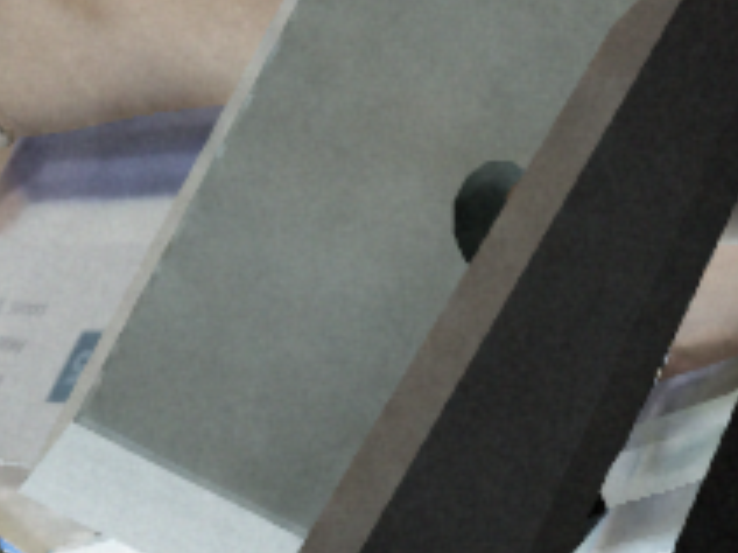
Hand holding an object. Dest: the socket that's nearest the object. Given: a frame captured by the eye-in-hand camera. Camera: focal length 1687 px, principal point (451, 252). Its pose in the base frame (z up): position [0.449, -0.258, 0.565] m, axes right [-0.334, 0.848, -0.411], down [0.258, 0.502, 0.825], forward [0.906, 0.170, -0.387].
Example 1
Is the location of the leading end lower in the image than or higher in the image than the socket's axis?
lower
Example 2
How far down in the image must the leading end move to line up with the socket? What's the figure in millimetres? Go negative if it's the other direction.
-2.3
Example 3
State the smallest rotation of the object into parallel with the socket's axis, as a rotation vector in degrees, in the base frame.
[0, -18, -3]
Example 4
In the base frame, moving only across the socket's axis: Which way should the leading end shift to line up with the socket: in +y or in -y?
+y
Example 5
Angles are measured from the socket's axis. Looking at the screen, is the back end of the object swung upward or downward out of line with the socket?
downward
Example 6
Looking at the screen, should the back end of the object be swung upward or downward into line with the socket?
upward
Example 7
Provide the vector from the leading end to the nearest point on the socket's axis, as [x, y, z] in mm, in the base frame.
[0.0, 1.6, -3.3]
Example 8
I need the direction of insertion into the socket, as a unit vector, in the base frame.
[1.00, 0.00, 0.00]
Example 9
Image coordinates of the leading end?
(532, 207)
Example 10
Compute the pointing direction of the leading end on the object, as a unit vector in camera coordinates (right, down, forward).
[-0.15, 0.02, 0.99]
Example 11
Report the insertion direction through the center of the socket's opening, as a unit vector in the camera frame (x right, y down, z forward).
[-0.33, 0.26, 0.91]
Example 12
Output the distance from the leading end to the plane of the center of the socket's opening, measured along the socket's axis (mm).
12.4 mm
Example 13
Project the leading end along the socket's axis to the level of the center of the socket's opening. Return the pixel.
(484, 243)
